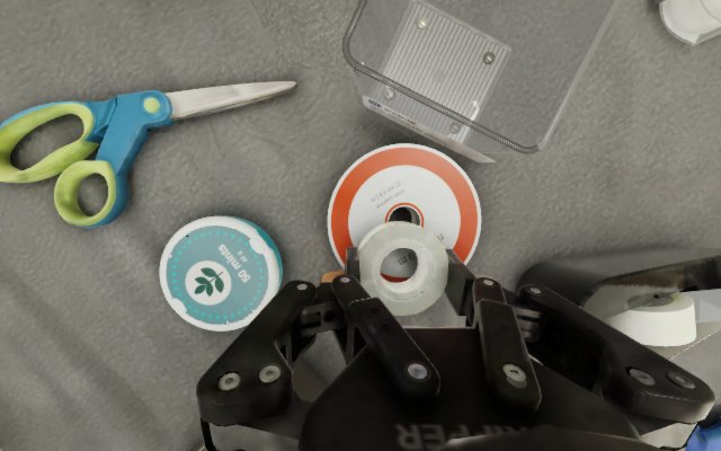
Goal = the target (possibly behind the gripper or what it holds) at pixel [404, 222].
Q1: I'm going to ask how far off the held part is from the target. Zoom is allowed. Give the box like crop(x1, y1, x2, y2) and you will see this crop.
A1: crop(200, 41, 610, 451)
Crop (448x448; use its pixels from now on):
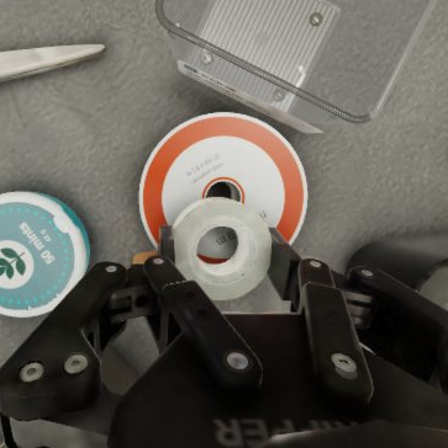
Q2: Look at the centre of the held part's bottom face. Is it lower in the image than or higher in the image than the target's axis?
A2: Lower
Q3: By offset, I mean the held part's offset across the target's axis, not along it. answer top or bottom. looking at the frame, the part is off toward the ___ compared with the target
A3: bottom
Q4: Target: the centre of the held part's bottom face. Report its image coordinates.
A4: (218, 241)
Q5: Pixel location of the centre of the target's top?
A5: (223, 198)
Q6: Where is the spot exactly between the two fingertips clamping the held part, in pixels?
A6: (215, 239)
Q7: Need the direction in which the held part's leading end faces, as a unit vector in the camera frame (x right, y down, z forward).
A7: [-0.04, -0.11, 0.99]
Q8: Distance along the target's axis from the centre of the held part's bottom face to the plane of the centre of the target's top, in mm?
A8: Unclear from nearly end-on: probably 0 to 16 mm. A look from the side would settle it.
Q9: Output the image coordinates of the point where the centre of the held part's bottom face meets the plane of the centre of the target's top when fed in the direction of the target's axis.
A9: (216, 239)
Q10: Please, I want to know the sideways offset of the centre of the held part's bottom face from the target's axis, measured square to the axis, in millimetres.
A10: 24.4 mm
